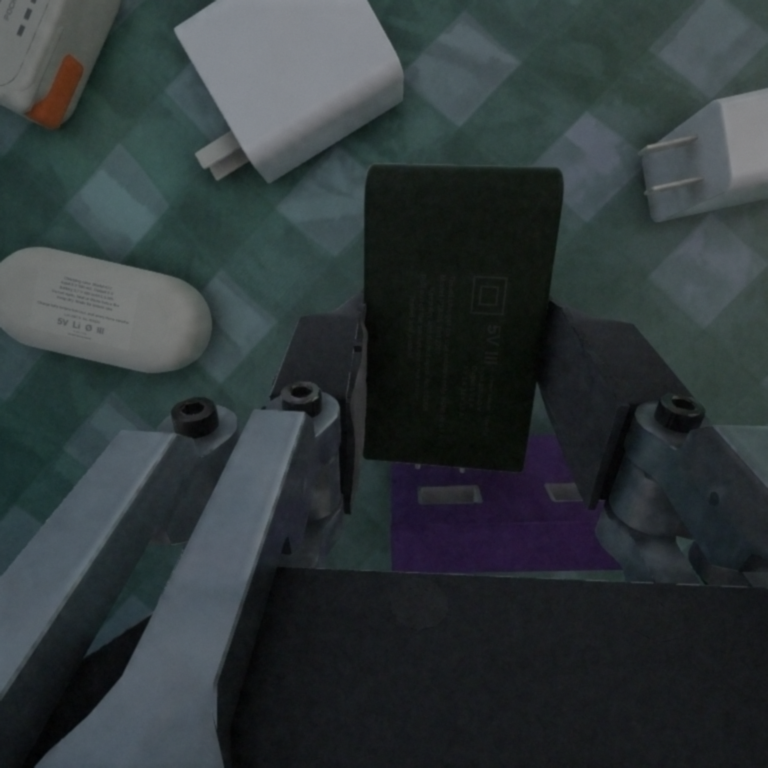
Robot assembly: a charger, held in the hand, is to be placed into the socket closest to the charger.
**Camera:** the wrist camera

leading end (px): (439, 466)
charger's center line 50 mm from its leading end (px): (452, 294)
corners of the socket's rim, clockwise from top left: (420, 487), (474, 486), (478, 502), (422, 503)
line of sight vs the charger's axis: 59°
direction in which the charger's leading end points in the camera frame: [-0.02, 0.93, 0.38]
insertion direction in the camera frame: [0.03, 0.93, 0.37]
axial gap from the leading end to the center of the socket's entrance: 7.8 mm
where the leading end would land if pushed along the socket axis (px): (439, 488)
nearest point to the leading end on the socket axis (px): (449, 471)

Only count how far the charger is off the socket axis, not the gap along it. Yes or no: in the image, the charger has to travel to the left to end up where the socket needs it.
No

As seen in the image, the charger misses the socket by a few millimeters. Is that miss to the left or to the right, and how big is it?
To the left, 2.7 mm

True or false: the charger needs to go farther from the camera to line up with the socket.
False

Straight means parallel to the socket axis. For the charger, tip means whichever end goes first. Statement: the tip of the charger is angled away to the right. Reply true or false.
false

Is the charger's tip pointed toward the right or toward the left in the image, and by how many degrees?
Toward the left, 3°

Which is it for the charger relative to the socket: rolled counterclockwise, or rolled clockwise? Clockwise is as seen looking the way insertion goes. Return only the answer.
clockwise
